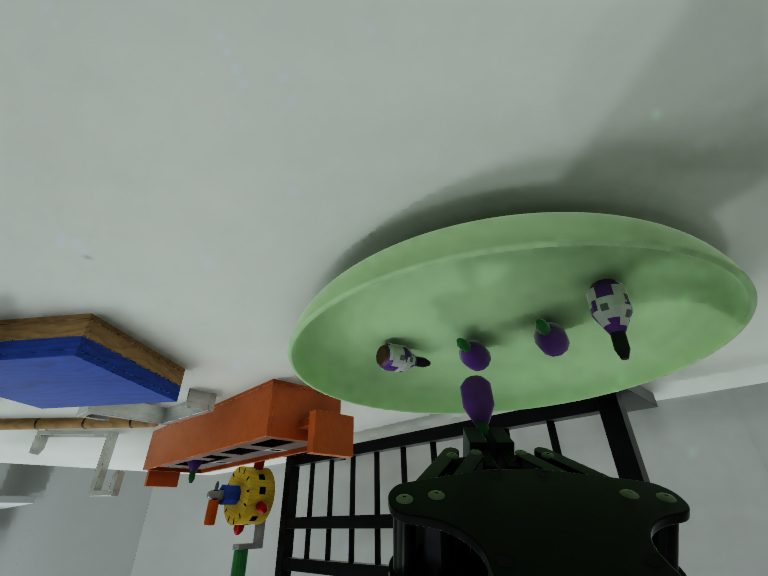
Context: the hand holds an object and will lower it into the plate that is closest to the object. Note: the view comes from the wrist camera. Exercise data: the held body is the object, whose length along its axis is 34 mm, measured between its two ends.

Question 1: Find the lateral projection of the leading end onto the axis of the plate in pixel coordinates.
[496, 370]
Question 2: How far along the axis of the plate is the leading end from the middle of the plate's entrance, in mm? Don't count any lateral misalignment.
1.8 mm
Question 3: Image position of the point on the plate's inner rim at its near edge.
[487, 255]
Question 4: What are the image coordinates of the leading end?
[474, 380]
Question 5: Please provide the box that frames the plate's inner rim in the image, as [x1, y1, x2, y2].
[292, 246, 747, 413]
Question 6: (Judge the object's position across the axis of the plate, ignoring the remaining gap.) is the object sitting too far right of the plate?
no
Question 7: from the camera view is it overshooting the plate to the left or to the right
to the left
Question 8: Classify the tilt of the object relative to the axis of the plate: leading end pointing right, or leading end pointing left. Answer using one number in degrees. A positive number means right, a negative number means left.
-2
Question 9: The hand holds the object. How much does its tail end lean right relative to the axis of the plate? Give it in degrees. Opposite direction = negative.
2
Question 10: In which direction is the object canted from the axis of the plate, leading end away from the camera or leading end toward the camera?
away
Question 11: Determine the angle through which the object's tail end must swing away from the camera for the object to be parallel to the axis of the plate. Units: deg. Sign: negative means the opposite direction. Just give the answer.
9
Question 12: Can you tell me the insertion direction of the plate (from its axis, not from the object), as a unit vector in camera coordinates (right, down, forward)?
[-0.02, -0.86, 0.51]
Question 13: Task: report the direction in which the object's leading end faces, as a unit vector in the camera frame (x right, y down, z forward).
[-0.01, -0.77, 0.64]
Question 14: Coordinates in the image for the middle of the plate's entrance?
[495, 366]
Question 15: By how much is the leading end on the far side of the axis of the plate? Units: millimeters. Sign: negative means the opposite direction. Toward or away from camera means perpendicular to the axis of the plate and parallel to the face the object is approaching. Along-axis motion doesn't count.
12.5
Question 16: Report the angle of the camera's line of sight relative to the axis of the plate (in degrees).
72°
